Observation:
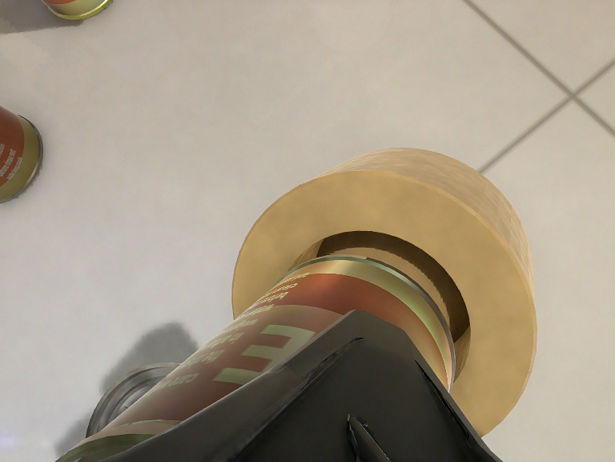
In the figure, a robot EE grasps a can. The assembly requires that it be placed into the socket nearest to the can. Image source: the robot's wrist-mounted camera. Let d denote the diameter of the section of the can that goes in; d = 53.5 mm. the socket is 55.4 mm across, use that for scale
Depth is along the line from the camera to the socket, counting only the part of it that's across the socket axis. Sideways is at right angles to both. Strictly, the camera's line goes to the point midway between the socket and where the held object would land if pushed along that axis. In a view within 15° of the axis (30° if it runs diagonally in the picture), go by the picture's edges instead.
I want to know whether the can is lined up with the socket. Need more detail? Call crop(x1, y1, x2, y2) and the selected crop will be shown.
crop(190, 112, 540, 462)
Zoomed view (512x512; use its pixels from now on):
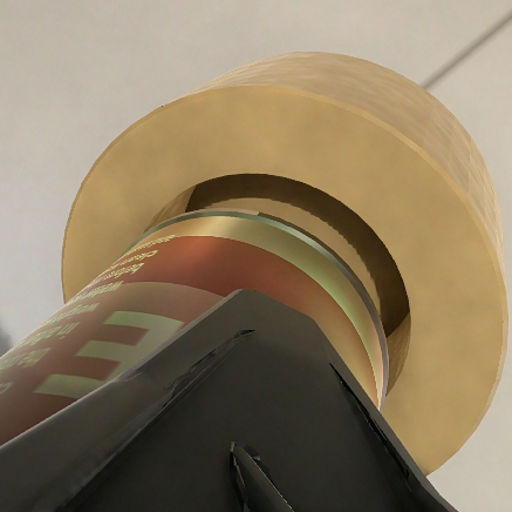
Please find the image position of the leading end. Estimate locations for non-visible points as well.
(235, 351)
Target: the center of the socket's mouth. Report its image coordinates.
(261, 311)
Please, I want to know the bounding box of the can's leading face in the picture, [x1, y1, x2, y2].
[98, 207, 388, 485]
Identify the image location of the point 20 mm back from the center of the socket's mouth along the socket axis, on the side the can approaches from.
(231, 362)
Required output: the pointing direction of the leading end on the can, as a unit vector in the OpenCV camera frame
[0.32, -0.22, 0.92]
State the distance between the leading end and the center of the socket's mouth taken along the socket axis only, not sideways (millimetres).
12.5 mm
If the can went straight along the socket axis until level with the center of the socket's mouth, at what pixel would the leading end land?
(253, 320)
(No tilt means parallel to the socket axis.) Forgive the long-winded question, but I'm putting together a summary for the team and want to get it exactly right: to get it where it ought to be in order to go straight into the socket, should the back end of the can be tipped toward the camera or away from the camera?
Away
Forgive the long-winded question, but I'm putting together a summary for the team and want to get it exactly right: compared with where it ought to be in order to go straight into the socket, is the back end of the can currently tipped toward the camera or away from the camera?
Toward
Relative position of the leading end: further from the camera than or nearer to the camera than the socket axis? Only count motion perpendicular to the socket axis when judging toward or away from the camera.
Further
